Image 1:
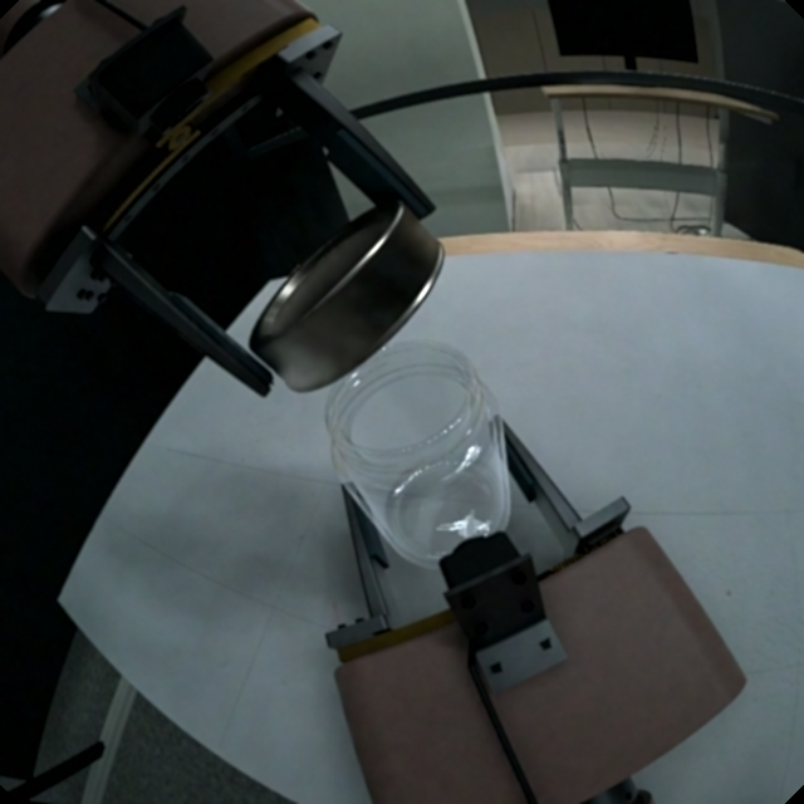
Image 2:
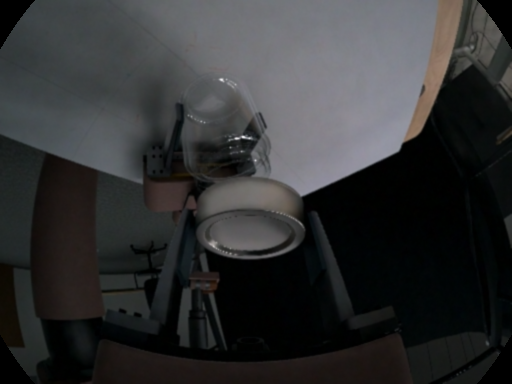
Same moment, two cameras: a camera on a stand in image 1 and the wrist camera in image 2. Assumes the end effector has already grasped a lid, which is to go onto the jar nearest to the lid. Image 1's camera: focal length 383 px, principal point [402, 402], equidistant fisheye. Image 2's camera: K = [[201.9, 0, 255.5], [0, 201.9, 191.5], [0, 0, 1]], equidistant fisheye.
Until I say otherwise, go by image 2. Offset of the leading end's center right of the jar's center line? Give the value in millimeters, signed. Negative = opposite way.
4.7
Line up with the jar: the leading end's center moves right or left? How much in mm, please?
Left, 4.7 mm
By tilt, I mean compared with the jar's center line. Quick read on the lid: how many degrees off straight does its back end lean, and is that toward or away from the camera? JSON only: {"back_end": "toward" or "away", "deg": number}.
{"back_end": "toward", "deg": 18}
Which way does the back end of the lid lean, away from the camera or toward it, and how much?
Toward the camera, 18 degrees.
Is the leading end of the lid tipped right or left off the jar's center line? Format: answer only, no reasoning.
Right
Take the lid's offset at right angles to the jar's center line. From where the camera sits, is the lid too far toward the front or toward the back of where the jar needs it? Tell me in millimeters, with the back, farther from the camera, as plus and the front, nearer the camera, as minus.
-11.4 mm
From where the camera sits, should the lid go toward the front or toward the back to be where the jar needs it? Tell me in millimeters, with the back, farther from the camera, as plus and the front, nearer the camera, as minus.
+11.4 mm
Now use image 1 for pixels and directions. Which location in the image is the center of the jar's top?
[397, 389]
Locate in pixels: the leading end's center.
[358, 308]
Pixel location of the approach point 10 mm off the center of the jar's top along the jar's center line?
[389, 370]
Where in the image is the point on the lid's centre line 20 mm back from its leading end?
[319, 269]
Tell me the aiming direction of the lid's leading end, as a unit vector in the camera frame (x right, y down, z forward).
[0.61, 0.56, 0.56]
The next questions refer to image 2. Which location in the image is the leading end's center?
[250, 213]
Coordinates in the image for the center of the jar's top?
[234, 181]
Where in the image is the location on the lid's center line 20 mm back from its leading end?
[250, 239]
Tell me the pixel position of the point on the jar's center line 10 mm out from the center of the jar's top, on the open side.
[237, 192]
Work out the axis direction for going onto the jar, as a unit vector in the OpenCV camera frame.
[-0.27, -0.89, 0.37]
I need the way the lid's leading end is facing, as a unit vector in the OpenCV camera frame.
[-0.02, -0.78, 0.63]
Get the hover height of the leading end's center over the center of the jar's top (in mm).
31.8 mm
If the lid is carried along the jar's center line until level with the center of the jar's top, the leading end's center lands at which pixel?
[238, 173]
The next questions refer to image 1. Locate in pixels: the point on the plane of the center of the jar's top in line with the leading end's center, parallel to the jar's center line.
[385, 372]
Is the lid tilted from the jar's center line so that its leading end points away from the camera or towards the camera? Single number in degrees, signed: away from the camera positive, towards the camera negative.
-8
